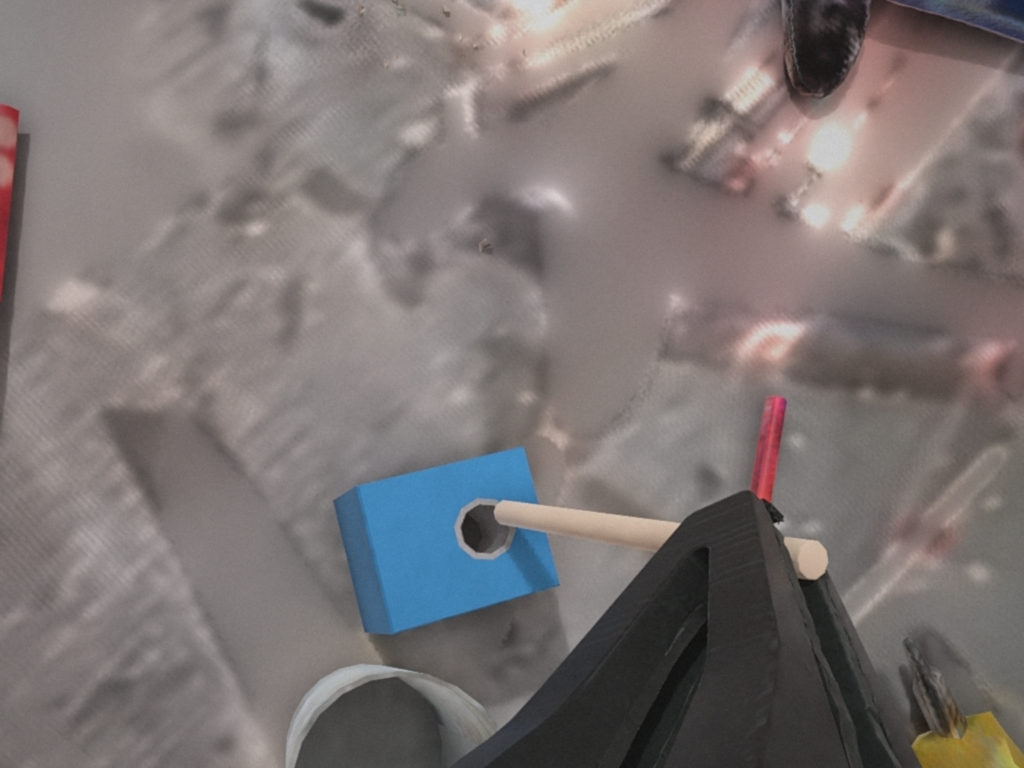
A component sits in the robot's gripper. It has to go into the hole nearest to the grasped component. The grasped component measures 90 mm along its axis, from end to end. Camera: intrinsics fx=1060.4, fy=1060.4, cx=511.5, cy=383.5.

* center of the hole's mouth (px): (485, 528)
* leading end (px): (504, 512)
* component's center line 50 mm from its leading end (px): (637, 533)
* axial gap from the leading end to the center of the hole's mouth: 5.4 mm
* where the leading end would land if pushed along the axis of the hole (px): (495, 514)
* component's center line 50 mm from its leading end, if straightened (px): (605, 482)
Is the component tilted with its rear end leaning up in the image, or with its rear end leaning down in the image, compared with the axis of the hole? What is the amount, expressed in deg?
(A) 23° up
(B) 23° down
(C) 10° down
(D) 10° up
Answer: C
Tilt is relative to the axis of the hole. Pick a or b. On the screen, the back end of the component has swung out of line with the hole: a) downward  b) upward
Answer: a
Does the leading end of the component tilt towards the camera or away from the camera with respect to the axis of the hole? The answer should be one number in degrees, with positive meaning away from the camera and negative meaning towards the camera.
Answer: -4
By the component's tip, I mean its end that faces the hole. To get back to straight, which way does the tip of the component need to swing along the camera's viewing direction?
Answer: Away from the camera
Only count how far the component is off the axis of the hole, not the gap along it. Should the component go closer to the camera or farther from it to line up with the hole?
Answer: Closer
